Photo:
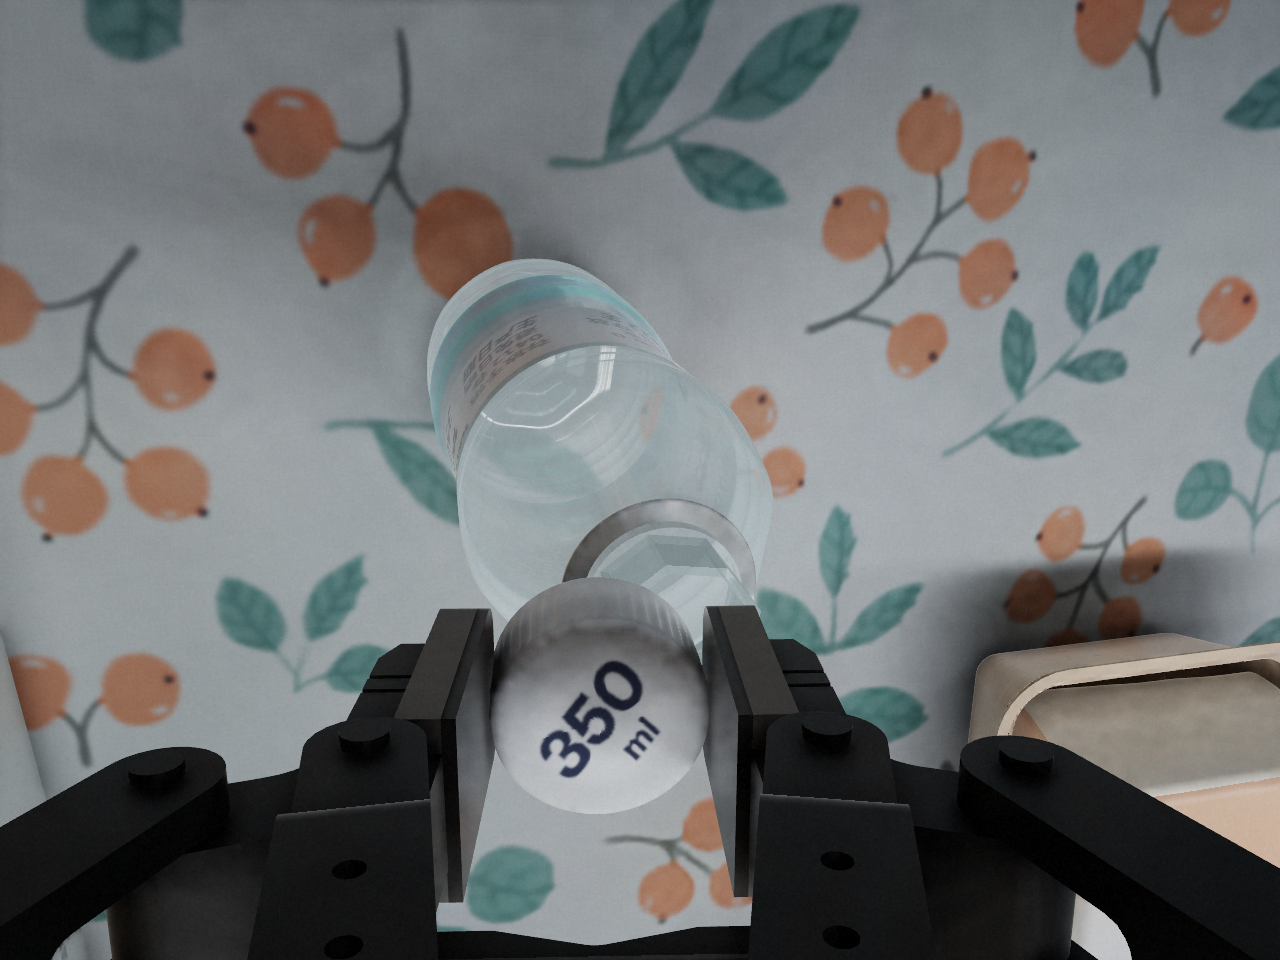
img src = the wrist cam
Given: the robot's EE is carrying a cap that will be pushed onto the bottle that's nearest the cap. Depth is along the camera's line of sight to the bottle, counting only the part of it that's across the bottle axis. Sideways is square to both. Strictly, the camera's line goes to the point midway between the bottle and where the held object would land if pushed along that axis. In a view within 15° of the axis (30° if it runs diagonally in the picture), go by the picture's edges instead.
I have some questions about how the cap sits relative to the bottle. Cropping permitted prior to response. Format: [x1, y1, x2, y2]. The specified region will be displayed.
[250, 390, 770, 910]
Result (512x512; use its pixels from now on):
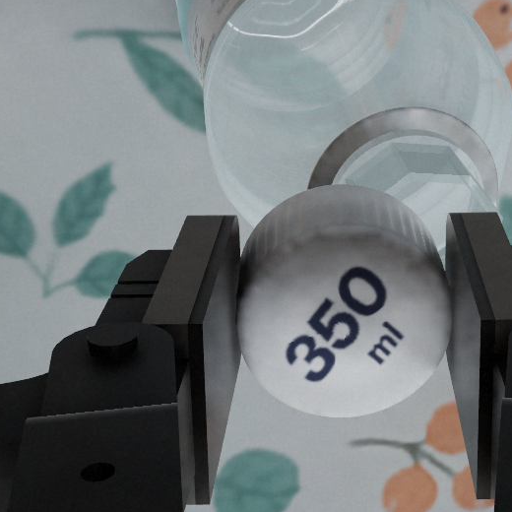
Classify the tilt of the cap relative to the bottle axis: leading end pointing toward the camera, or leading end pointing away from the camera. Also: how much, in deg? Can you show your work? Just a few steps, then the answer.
If it were straight, the cap would be seen about 32° from end-on
It's seen about 27° from end-on
Its tail end leans 32 - 27 = 5° toward the camera, so its leading end points away from the camera
Answer: Away, 5 degrees
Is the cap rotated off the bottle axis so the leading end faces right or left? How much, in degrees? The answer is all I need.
Right, 5 degrees
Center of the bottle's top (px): (426, 242)
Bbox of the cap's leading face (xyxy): [237, 183, 439, 366]
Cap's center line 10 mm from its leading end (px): (344, 310)
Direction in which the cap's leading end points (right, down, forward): [-0.10, -0.30, 0.95]
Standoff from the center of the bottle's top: 4.0 mm
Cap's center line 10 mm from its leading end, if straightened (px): (353, 314)
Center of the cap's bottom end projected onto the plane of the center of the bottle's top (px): (334, 263)
